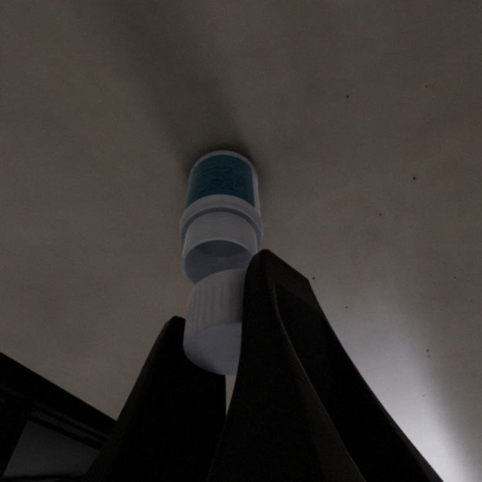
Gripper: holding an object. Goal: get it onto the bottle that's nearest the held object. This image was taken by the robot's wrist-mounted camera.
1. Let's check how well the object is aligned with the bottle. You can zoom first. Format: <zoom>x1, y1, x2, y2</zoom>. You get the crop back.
<zoom>150, 200, 350, 400</zoom>
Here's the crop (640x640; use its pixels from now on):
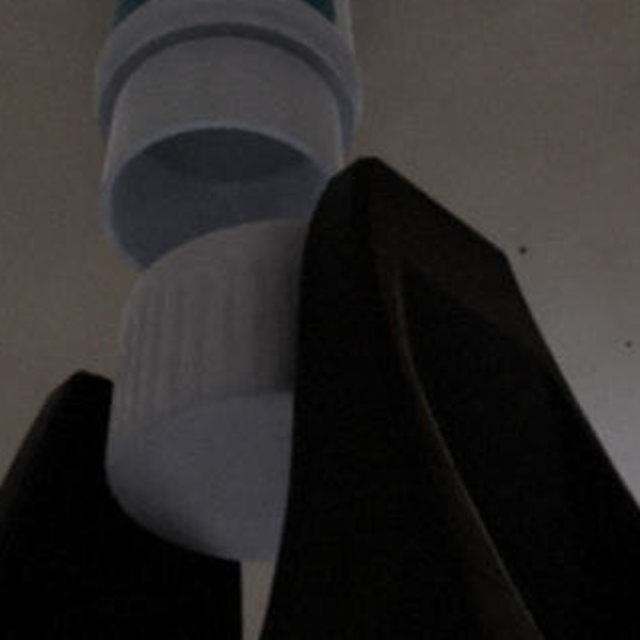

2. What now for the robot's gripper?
Tilt the object's tail end 3.9° to the near side, pivoting on its leading end. Move the object 8.1 mm left and 4.4 mm to the far side. Then slide it straight on.

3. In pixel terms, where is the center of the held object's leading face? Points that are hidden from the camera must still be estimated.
(292, 328)

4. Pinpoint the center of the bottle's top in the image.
(222, 215)

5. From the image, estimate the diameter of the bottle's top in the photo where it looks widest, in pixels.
248

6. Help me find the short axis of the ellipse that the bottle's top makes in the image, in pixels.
177

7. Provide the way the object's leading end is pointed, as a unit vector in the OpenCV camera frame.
[-0.01, -0.70, 0.72]

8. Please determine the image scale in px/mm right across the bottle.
8.1

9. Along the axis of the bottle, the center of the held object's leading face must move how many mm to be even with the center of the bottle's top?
21.2 mm

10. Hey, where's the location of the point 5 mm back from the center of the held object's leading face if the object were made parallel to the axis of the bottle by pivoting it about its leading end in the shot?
(292, 366)

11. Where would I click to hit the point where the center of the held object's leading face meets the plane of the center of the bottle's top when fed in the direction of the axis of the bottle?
(289, 190)

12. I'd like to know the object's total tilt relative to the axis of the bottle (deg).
3.9

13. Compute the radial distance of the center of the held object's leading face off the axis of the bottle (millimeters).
9.2
